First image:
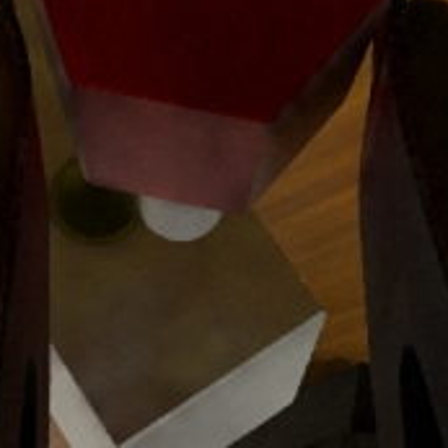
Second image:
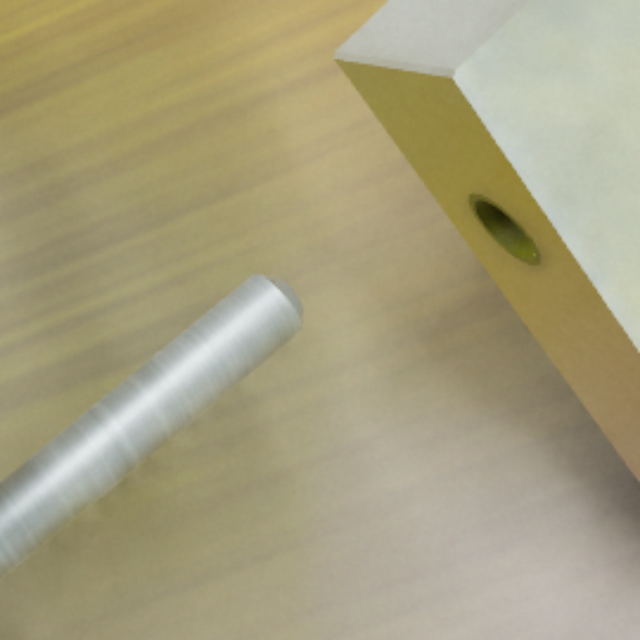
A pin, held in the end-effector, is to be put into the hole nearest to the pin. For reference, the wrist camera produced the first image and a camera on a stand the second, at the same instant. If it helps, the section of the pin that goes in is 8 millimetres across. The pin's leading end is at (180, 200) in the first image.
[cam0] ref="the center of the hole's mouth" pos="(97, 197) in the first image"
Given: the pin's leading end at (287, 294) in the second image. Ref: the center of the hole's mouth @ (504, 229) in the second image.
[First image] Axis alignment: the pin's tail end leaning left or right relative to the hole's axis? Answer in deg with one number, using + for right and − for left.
-1

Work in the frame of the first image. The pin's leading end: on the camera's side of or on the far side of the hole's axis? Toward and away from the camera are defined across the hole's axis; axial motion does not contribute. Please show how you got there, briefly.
The first image: leading end at (180, 200), hole at (97, 197)
The second image: leading end at (287, 294), hole at (504, 229)
Let g be the gap along the axis, d the offset away from the first image's camera, and s the offset to the right in the first image
s ≈ 8.2 mm
In the first image it looks -0.6 mm out along the axis: 0.32 g + 0.95 d - 0.06 s = -0.6
In the second image it looks 20.1 mm out along the axis: 0.96 g + 0.26 d + 0.12 s = 20.1
Solving: g = 21.9 mm, d = -7.5 mm
=> Camera's side

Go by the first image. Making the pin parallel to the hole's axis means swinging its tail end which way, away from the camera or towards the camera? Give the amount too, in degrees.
Away, 9°
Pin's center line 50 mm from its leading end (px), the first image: (192, 68)
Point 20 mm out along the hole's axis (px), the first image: (95, 130)
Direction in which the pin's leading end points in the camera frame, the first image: [-0.03, 0.32, 0.95]
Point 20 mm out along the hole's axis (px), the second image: (366, 357)
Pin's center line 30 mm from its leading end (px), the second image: (71, 472)
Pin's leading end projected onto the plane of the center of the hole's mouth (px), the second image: (439, 152)
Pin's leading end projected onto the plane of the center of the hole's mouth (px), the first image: (174, 268)

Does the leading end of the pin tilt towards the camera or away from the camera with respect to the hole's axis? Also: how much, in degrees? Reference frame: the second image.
Away, 8°

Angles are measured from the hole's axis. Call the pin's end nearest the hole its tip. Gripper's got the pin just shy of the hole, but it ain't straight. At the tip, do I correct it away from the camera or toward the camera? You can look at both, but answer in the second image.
Toward

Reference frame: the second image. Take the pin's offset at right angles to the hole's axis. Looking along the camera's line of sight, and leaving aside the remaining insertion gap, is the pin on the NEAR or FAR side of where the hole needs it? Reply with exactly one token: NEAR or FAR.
NEAR

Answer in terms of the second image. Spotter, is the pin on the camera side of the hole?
Yes
